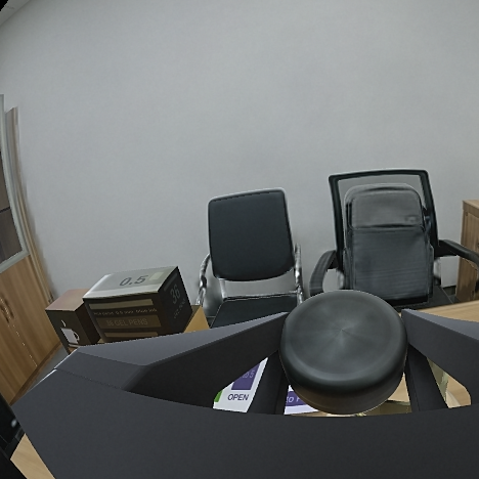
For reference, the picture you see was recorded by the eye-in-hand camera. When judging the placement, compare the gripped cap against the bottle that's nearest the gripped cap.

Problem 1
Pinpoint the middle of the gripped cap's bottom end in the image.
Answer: [344, 361]
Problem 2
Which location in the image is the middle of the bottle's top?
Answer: [401, 367]
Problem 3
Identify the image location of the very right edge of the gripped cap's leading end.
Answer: [404, 361]
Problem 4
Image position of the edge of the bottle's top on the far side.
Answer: [397, 337]
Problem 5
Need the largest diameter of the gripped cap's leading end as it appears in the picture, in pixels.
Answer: 118
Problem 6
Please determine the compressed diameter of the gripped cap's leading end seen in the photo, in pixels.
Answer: 97
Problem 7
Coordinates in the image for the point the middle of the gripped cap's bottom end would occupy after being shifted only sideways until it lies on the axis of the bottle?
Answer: [402, 355]
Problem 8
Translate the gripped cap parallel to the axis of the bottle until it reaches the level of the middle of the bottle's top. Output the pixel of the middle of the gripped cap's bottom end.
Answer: [346, 374]
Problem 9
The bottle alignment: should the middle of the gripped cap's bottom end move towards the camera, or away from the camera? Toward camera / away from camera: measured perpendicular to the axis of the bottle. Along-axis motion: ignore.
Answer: away
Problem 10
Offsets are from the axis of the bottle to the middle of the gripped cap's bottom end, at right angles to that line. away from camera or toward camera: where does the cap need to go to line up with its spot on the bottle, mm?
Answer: away from camera, 2 mm
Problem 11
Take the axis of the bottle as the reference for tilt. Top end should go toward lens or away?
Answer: away
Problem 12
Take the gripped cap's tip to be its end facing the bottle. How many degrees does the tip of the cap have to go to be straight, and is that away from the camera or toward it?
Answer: 13°, toward the camera
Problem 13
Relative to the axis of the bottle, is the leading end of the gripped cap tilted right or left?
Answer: left
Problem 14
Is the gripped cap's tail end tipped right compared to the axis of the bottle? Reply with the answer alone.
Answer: yes
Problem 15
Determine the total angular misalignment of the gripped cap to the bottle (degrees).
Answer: 13
